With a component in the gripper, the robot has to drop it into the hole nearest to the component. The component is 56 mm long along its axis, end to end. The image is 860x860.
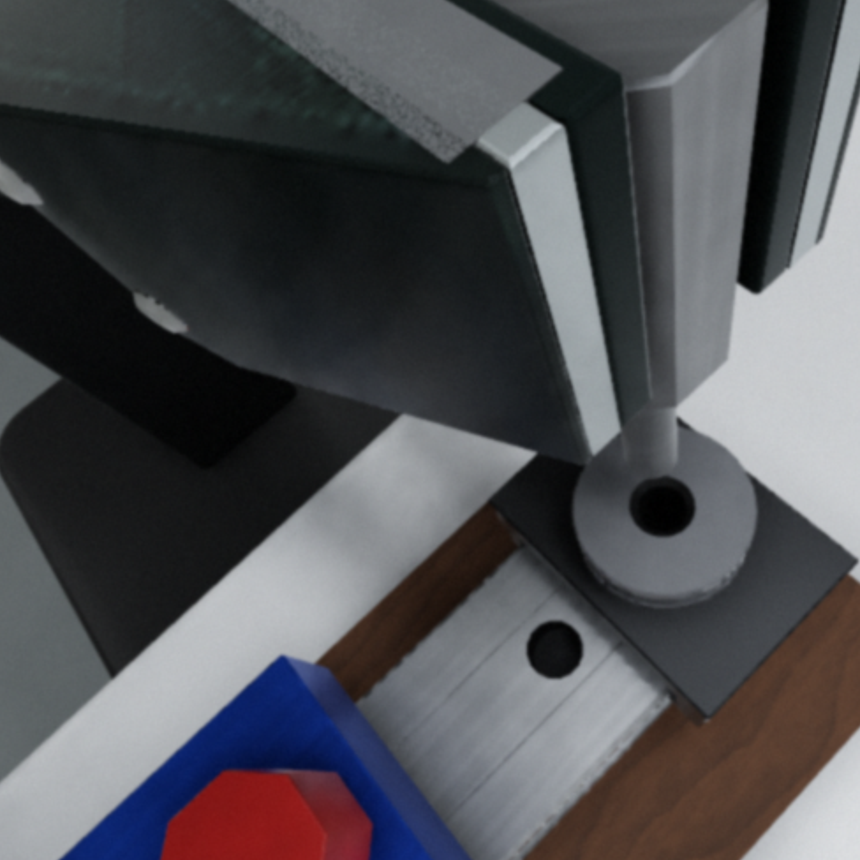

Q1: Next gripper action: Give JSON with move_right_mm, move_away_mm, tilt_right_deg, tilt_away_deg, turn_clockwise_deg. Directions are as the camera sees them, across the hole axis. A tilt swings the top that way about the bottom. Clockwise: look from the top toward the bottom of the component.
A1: {"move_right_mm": 1.4, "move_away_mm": -1.5, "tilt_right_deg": 2, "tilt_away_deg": 0, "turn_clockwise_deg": 0}
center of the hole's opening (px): [662, 505]
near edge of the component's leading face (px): [650, 481]
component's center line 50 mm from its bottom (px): [615, 91]
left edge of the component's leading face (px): [625, 458]
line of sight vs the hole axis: 19 degrees
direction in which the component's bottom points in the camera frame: [0.22, 0.39, 0.90]
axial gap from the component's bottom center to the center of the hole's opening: 12.6 mm
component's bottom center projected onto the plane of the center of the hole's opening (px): [651, 495]
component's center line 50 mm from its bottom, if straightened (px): [649, 88]
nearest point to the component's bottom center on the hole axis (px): [663, 469]
